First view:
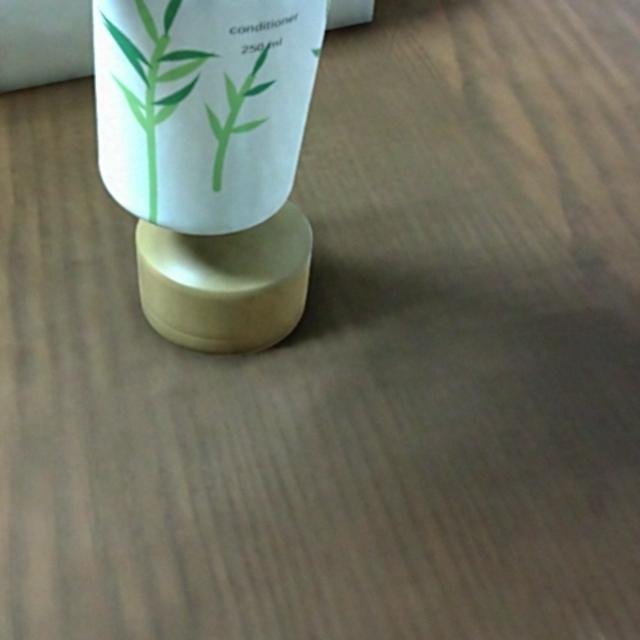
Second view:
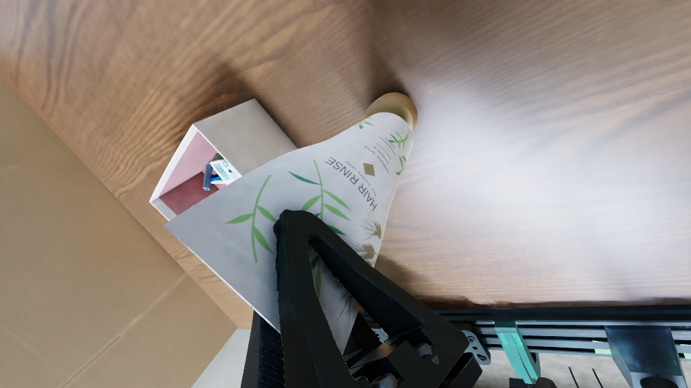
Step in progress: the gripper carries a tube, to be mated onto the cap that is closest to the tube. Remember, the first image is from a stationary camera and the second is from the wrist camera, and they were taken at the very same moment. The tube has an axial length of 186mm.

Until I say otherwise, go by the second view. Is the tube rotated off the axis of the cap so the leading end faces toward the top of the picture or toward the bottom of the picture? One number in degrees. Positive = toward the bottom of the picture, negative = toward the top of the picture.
6
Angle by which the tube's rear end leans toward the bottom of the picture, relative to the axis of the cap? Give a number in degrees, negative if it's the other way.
-6
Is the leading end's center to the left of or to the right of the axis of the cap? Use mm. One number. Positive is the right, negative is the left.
4.6
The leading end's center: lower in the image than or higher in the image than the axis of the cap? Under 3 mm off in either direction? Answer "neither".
lower
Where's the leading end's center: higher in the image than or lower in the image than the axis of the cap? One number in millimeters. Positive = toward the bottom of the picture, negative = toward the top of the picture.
6.1
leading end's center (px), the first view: (197, 171)
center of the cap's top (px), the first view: (224, 232)
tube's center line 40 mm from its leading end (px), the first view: (210, 38)
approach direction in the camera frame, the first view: [-0.07, 0.72, 0.69]
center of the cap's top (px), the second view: (387, 124)
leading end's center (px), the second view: (385, 140)
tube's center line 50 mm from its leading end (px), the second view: (369, 160)
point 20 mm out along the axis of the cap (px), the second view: (381, 132)
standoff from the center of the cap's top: 21.7 mm
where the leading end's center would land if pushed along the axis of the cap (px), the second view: (391, 131)
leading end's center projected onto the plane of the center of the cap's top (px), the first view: (197, 236)
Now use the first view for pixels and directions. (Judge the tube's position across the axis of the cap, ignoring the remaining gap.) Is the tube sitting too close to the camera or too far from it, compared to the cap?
Too close
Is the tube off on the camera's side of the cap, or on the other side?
the camera's side
